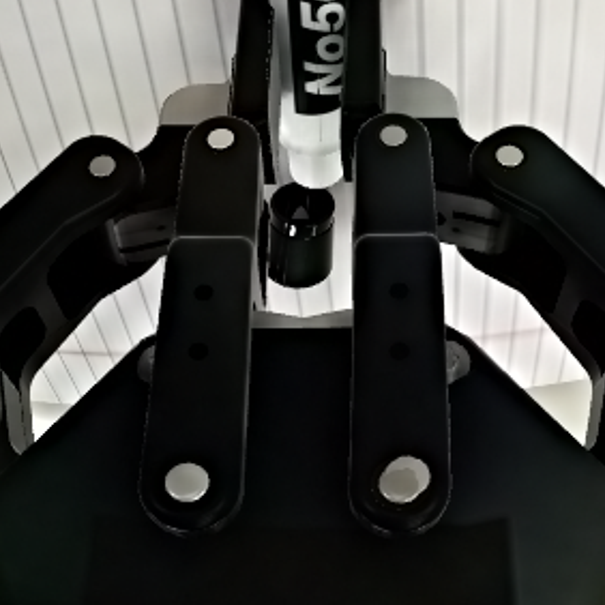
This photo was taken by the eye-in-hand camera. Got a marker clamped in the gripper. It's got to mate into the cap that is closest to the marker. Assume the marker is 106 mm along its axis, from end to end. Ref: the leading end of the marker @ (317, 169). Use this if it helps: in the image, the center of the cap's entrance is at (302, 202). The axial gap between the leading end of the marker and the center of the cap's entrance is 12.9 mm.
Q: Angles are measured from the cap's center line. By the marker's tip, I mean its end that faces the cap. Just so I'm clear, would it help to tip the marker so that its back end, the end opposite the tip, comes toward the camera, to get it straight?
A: No

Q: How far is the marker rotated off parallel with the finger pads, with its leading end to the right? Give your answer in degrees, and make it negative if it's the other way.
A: +1

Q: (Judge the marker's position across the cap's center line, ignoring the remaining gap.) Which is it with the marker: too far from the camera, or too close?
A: Too close to the camera, 1.4 mm.

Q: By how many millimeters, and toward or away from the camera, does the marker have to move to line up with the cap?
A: 1.4 mm away from the camera.

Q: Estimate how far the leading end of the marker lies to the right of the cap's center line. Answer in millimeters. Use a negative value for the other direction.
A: +2.6

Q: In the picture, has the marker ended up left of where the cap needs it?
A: No

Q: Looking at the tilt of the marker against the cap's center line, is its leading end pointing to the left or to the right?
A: right

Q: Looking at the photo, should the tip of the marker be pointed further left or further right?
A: It should be pointed further left.
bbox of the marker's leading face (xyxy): [290, 151, 343, 188]
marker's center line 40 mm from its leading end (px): (310, 29)
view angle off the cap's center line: 44°
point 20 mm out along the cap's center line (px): (307, 141)
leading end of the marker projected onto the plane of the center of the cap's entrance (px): (313, 208)
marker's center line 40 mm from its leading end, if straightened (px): (330, 26)
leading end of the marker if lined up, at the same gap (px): (306, 164)
